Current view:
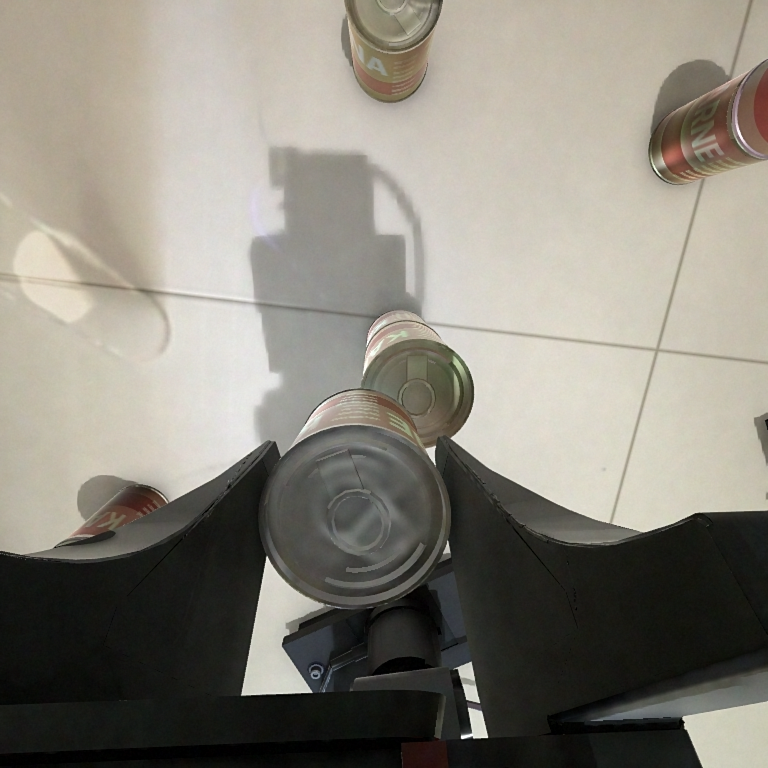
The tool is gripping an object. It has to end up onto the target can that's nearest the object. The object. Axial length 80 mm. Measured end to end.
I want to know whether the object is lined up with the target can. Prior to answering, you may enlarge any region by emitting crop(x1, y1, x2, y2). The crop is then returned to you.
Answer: crop(130, 270, 580, 720)
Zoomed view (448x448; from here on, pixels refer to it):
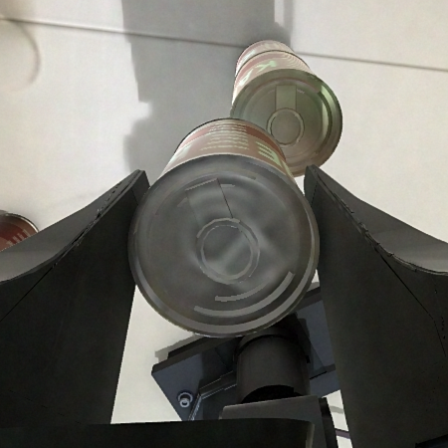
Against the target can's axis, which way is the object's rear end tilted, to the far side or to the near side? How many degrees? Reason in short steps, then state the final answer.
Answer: Leading end at (229, 175)
50 mm back along its center line: (225, 212)
If it were straight, that would be at (224, 229)
The difference has a component of 17.0 px to the near side
At about 2.63 px/mm, that's 17.0 / 2.63 = 6.5 mm
Its rear end leans asin(6.5 / 50) = 7° that way, so its leading end points to the far side
=> 7° to the near side
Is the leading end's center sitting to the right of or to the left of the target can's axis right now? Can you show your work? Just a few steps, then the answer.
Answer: Leading end at (229, 175), target can at (285, 125)
Gap along the axis ≈ 9.8 mm
Pushed straight on, it lands at (229, 167)
Its miss has a component of 59.7 px left
Scale that way ≈ 2.11 px/mm
Offset = 59.7 / 2.11 = 28.3 mm
=> Left
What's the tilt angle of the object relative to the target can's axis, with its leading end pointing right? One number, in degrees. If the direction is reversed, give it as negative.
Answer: -1
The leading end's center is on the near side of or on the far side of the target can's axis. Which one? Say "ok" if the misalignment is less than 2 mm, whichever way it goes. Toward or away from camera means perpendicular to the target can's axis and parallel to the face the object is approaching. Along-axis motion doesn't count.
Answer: Far side
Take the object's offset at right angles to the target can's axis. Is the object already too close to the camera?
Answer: No
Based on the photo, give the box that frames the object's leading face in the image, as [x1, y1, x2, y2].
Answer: [170, 117, 287, 231]
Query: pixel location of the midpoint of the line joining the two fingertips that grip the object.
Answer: (224, 163)
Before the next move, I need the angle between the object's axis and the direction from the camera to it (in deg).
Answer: 15
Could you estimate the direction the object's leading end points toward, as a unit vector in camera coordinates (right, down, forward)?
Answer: [-0.03, -0.12, 0.99]
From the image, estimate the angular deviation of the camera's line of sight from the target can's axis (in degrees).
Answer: 17
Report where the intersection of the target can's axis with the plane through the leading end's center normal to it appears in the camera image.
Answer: (287, 131)
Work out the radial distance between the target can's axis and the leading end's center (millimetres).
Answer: 33.7
